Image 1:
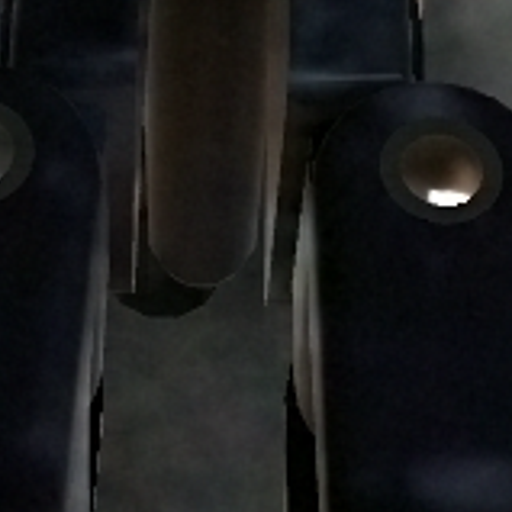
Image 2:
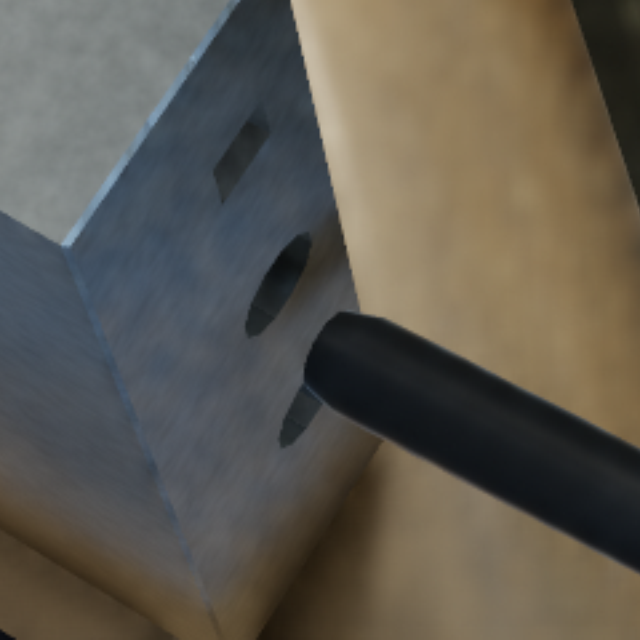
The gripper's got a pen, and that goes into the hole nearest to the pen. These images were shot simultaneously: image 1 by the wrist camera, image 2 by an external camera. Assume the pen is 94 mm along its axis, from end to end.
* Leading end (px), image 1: (202, 247)
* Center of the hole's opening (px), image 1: (163, 266)
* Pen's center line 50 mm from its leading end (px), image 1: (209, 14)
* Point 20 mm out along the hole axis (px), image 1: (164, 167)
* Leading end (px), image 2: (328, 349)
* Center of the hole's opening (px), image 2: (278, 285)
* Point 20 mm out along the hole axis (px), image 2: (442, 378)
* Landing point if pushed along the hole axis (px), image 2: (254, 307)
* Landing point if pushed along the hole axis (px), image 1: (200, 288)

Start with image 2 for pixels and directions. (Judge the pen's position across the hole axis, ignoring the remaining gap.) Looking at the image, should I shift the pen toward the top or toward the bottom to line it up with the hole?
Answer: Shift it toward the top of the image.

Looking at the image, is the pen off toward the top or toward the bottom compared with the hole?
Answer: It's off toward the bottom of the image.

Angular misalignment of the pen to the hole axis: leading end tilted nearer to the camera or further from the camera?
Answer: Further

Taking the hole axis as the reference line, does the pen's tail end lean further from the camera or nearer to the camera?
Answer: Nearer

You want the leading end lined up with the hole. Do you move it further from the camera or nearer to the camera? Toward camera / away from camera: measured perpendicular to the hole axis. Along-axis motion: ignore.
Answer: Further

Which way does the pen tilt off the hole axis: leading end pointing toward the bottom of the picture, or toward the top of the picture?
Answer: Down

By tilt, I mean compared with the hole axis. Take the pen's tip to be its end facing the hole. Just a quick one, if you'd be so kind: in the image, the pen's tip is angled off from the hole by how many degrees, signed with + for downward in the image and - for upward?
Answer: +2.3°

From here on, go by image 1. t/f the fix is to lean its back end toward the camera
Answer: false

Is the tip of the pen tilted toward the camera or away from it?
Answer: away
